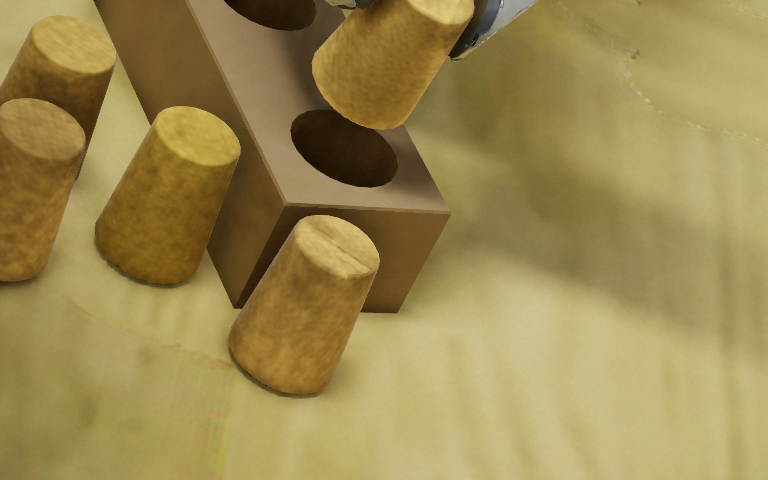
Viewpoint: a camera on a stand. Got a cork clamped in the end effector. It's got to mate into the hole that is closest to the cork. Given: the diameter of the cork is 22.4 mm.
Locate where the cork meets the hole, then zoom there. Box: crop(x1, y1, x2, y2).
crop(210, 0, 490, 280)
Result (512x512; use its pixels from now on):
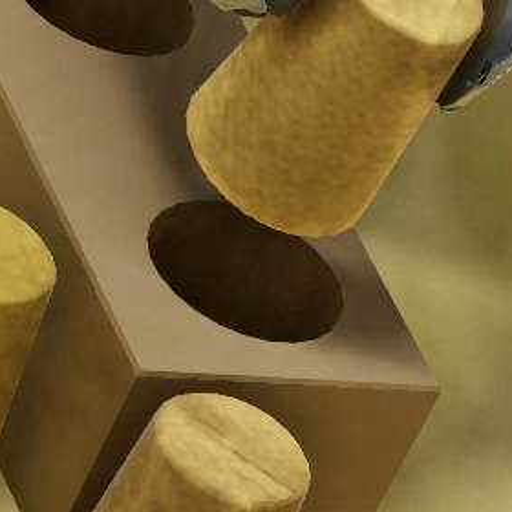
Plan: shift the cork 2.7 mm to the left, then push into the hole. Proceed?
Not yet. That move goes the wrong way. Tilt the cork's upper end 9 degrees to the left and 6 degrees away from the viewer, pivoting on its lower end. Move the cork 2.7 mm to the right. Then slide it straight in.
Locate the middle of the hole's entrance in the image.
(245, 270)
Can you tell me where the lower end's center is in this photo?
(274, 159)
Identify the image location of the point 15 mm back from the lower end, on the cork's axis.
(341, 71)
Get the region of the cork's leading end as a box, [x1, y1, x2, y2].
[183, 79, 364, 241]
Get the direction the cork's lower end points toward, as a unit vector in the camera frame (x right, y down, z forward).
[-0.49, 0.59, 0.64]
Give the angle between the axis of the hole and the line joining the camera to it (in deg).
56
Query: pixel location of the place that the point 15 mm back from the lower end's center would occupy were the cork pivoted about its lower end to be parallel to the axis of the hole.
(327, 54)
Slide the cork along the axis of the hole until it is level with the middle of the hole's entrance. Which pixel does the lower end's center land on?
(223, 260)
